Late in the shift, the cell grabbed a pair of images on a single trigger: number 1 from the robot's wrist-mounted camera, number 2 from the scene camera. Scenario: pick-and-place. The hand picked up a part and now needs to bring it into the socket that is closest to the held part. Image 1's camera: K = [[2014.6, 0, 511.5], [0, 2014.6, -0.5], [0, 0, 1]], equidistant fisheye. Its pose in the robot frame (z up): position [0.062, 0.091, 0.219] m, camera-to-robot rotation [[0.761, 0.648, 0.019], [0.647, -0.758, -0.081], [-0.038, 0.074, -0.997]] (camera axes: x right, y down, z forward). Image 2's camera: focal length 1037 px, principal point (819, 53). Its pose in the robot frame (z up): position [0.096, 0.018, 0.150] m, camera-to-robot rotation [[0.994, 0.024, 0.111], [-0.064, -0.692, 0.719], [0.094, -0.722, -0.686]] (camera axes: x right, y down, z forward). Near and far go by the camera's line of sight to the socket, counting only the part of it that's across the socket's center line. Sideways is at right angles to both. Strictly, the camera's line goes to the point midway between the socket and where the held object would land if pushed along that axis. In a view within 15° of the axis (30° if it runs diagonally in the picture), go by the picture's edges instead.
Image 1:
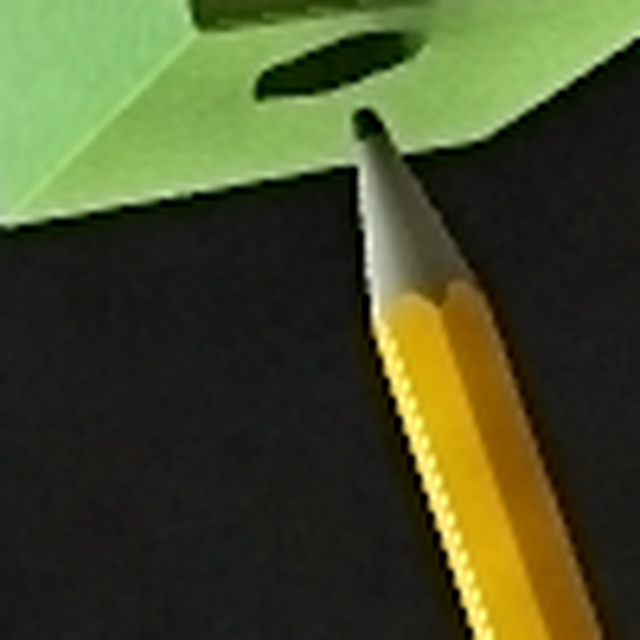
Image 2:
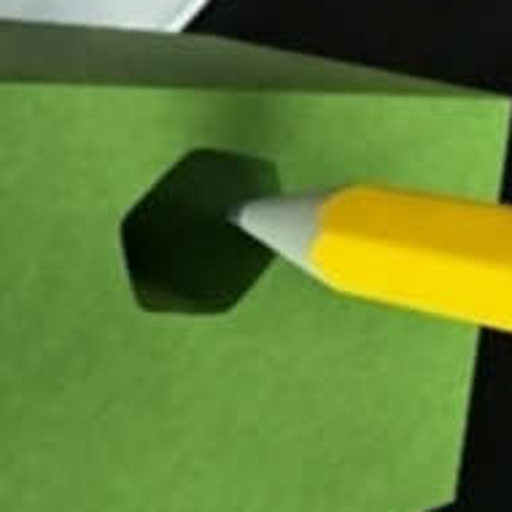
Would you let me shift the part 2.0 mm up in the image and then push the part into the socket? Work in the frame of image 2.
Not yet. That move goes the wrong way. Swing the part's back end 3.9 deg down in the image and 3.9 deg farther from the camera, pivoting on its leading end. Move the part 2.0 mm down in the image. Then push it straight in.
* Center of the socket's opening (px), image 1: (340, 65)
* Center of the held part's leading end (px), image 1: (362, 109)
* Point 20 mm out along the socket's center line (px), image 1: (426, 339)
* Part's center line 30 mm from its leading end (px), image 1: (502, 530)
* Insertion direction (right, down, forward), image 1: [-0.31, -0.92, 0.25]
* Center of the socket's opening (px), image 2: (210, 232)
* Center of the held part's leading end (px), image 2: (236, 211)
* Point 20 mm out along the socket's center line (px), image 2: (387, 294)
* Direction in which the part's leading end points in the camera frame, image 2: [-0.87, -0.04, 0.49]
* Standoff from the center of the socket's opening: 4.0 mm
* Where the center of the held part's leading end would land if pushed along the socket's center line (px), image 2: (203, 201)
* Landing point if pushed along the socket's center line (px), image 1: (345, 53)
